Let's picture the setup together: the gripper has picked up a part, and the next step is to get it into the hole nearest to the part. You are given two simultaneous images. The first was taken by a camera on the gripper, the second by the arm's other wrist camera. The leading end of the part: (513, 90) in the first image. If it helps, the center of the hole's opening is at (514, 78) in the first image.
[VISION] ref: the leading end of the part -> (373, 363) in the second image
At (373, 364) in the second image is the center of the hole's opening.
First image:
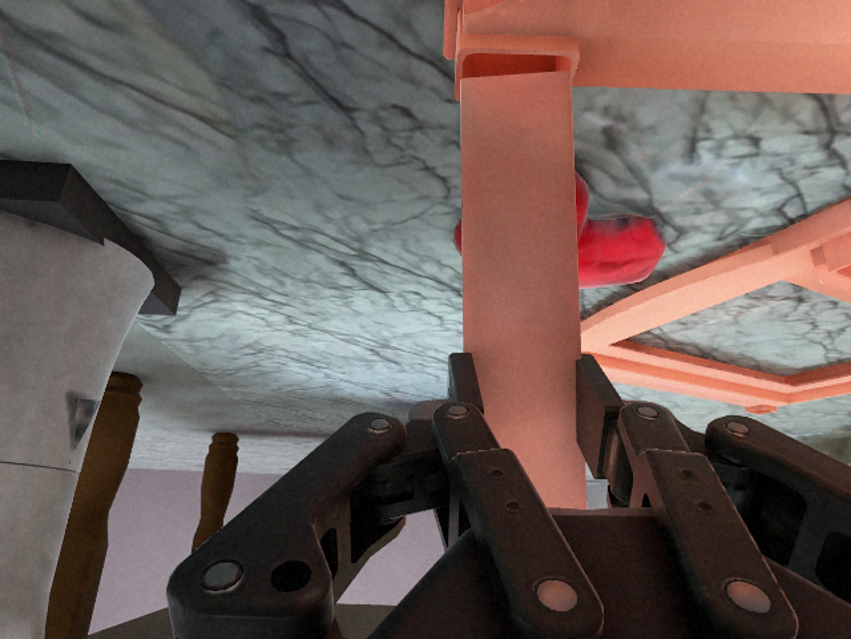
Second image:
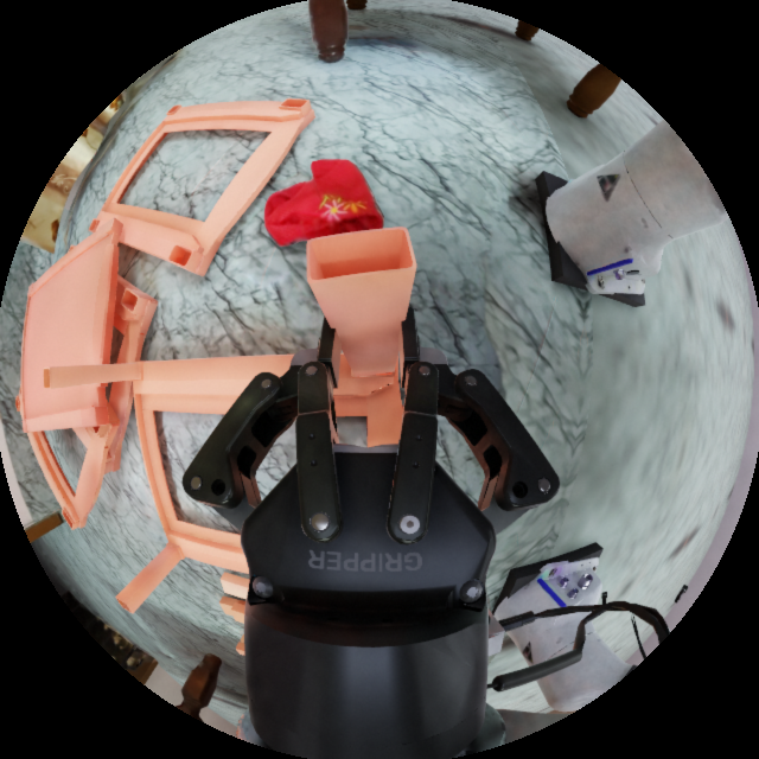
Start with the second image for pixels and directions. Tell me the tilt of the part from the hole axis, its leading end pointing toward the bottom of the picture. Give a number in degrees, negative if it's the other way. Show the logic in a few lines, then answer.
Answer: Leading end at (373, 363)
50 mm back along its center line: (371, 346)
If it were straight, that would be at (374, 364)
The difference has a component of 17.7 px toward the top of the picture
At about 1.42 px/mm, that's 17.7 / 1.42 = 12.5 mm
Its back end leans asin(12.5 / 50) = 14° that way, so its leading end points toward the bottom of the picture
=> 14
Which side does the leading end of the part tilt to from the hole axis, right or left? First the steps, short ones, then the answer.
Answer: Leading end at (373, 363)
50 mm back along its center line: (371, 346)
If it were straight, that would be at (374, 364)
The difference has a component of 2.8 px left
At about 1.42 px/mm, that's 2.8 / 1.42 = 2.0 mm
Its back end leans asin(2.0 / 50) = 2° that way, so its leading end points right
=> Right
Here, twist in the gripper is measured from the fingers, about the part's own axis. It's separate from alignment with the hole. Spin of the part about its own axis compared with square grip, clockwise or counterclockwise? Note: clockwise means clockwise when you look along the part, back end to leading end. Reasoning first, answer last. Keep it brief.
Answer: Across its leading end, its midline runs from (353, 366) to (393, 361)
Square in the fingers, that would run from (353, 363) to (393, 363)
So it's rolled about 8° counterclockwise
=> Counterclockwise
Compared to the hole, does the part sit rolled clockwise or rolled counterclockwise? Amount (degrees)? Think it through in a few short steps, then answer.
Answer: Across its leading end, its midline runs from (353, 366) to (393, 361)
Matched to the hole, that would run from (353, 364) to (393, 363)
So it's rolled about 7° counterclockwise
=> Counterclockwise, 7°
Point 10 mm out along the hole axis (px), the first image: (515, 100)
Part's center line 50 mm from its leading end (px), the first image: (517, 233)
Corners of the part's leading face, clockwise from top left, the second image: (352, 355), (391, 350), (395, 371), (354, 377)
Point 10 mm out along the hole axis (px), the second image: (373, 364)
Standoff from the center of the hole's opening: 5.3 mm
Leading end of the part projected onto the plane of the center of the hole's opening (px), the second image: (373, 363)
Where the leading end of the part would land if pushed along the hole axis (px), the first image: (513, 78)
